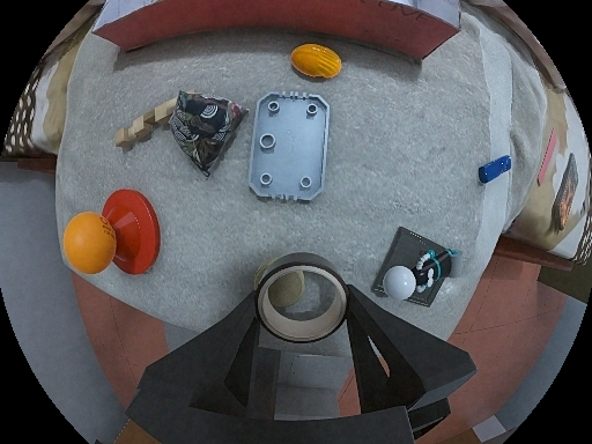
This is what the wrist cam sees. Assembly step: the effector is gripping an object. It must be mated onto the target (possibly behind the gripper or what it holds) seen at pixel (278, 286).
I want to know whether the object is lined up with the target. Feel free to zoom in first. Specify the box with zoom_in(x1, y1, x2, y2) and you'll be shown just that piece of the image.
zoom_in(230, 210, 390, 370)
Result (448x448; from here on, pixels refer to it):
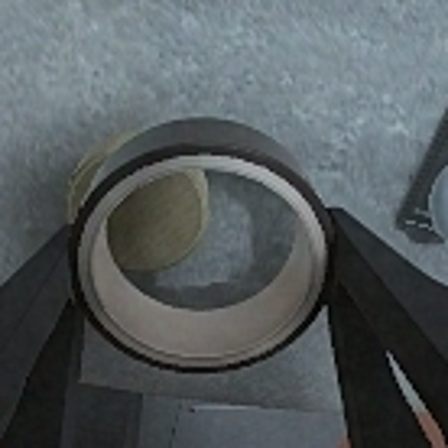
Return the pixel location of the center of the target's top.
(136, 213)
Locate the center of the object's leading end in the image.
(201, 231)
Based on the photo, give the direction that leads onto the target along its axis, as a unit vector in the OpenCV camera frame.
[0.01, -0.13, 0.99]
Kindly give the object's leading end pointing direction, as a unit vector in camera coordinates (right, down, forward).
[0.01, -0.11, 0.99]
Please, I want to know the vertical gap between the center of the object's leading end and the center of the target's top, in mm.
9.5
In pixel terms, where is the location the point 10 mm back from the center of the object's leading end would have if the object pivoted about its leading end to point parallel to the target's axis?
(202, 254)
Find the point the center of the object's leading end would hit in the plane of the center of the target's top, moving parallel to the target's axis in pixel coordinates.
(200, 211)
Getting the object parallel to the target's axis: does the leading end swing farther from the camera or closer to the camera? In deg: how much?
1 degree closer
